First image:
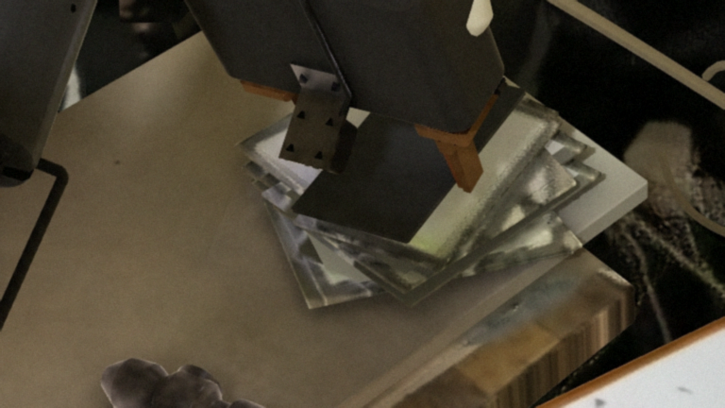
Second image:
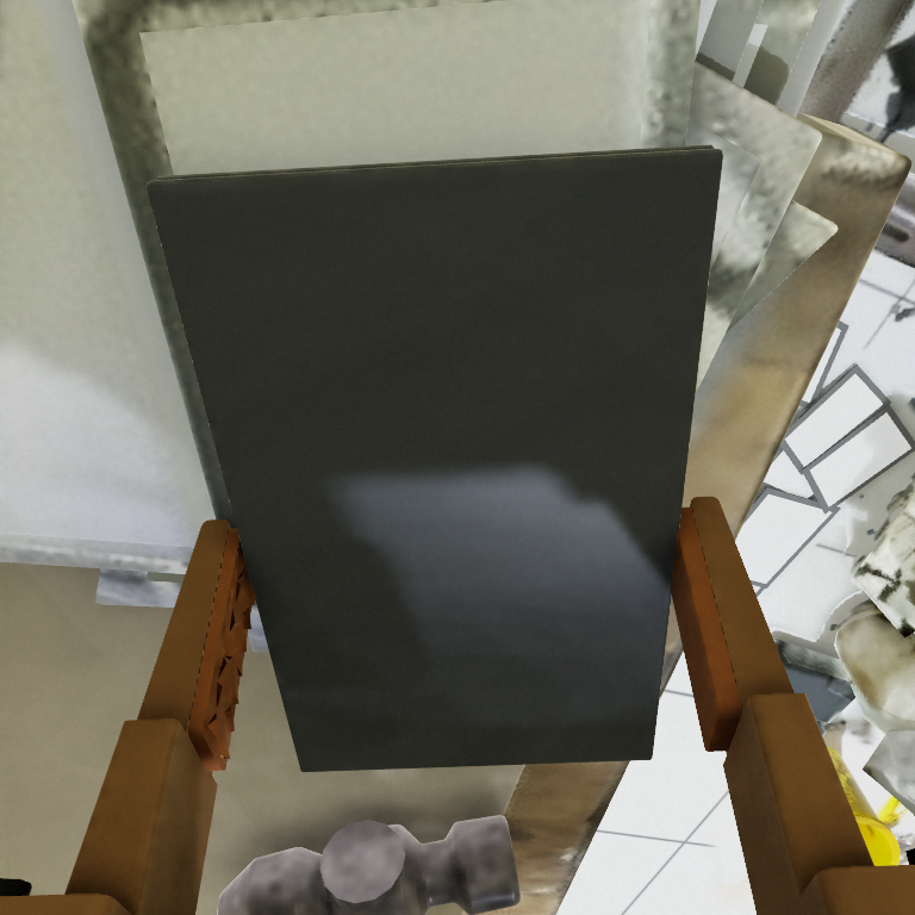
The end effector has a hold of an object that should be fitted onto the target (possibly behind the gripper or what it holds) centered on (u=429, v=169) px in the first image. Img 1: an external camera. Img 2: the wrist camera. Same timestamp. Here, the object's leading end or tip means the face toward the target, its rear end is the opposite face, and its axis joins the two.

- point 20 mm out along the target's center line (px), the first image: (427, 139)
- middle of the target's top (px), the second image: (432, 365)
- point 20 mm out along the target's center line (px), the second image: (447, 428)

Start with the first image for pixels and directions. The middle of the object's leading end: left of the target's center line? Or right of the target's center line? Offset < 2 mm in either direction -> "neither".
left

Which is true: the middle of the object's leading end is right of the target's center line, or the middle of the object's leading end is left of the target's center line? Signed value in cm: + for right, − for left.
-0.86

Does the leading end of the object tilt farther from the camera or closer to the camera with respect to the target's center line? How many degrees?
closer, 3.5°

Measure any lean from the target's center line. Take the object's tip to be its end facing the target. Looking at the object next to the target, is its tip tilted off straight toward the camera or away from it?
Its tip is tilted off toward the camera.
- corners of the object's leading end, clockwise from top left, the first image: (413, 66), (526, 93), (408, 244), (291, 212)
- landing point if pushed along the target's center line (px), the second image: (440, 441)
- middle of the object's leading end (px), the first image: (410, 152)
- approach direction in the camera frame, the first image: [0.09, 0.71, 0.70]

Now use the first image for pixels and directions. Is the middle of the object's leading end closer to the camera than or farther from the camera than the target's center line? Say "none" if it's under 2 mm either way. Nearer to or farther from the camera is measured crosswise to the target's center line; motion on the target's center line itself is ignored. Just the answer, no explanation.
closer

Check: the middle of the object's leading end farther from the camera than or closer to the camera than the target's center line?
closer
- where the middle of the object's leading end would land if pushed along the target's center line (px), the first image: (414, 188)

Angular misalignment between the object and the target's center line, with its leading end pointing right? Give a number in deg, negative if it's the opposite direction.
6.9

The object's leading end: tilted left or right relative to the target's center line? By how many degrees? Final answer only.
right, 6.9°
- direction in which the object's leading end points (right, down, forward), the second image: [0.00, -0.59, 0.81]

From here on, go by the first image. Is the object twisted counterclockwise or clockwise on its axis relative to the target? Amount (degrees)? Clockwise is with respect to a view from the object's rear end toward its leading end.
clockwise, 0.2°
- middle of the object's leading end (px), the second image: (458, 528)
